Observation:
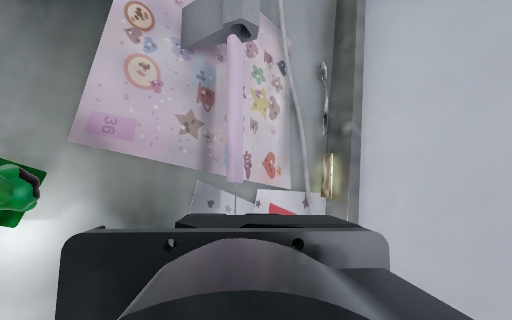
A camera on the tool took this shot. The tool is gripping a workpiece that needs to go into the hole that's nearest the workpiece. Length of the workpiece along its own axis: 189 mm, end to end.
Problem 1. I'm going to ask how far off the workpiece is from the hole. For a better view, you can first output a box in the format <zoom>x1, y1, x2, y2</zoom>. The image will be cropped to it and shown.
<zoom>160, 0, 290, 130</zoom>
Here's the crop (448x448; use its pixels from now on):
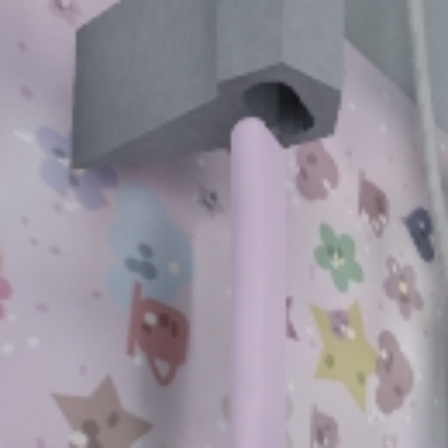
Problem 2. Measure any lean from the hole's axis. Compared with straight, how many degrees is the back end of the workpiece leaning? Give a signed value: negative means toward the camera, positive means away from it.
-2°
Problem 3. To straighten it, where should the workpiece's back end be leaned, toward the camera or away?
It should be leaned away from the camera.
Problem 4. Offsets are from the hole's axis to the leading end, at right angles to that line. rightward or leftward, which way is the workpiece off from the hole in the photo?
leftward
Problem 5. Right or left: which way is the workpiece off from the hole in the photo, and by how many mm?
Left, 4.2 mm
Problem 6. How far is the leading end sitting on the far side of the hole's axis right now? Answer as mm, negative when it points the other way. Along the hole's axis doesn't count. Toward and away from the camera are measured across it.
-2.6
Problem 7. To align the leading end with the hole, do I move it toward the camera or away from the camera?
Away
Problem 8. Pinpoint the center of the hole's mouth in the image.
[279, 110]
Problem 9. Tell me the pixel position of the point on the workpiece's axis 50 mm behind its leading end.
[256, 353]
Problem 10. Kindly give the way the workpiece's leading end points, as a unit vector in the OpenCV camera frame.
[0.00, -0.99, 0.14]
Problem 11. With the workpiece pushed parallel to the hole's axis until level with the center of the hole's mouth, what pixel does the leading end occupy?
[260, 101]
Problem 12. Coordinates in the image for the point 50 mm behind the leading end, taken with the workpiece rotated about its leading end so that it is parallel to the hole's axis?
[256, 356]
